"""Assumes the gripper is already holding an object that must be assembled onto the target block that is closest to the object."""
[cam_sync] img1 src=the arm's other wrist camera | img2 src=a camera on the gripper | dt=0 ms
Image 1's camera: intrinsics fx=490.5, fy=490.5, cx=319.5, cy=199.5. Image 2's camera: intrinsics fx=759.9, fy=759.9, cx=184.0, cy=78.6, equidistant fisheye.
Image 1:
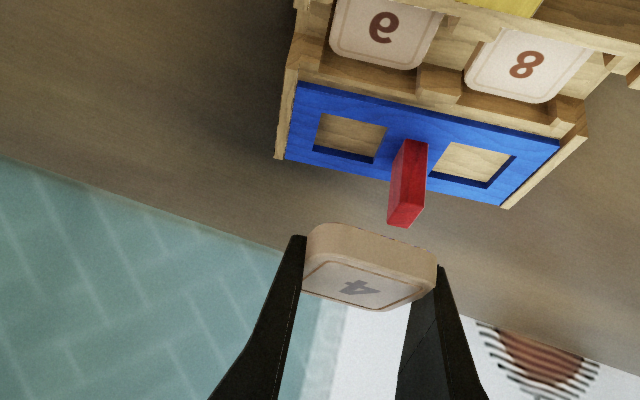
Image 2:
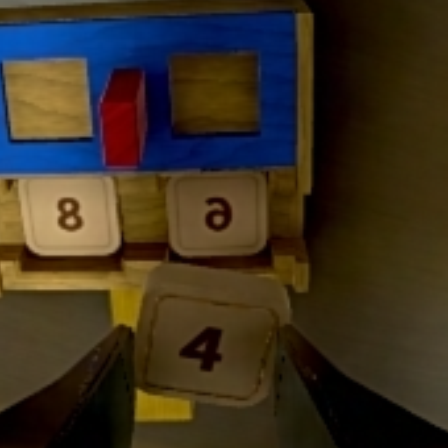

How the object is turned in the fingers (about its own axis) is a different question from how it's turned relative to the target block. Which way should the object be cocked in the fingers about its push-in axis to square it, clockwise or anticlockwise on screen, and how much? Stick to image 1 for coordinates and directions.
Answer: anticlockwise, 12°
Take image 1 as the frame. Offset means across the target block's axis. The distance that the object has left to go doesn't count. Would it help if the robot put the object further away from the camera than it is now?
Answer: No
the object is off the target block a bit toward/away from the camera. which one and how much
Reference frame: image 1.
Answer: away, 8.9 mm
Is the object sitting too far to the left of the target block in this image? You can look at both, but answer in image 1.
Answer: No
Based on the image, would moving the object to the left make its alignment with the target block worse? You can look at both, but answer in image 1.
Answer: No
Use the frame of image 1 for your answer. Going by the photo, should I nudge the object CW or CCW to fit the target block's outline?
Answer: Nudge it 13° CCW.
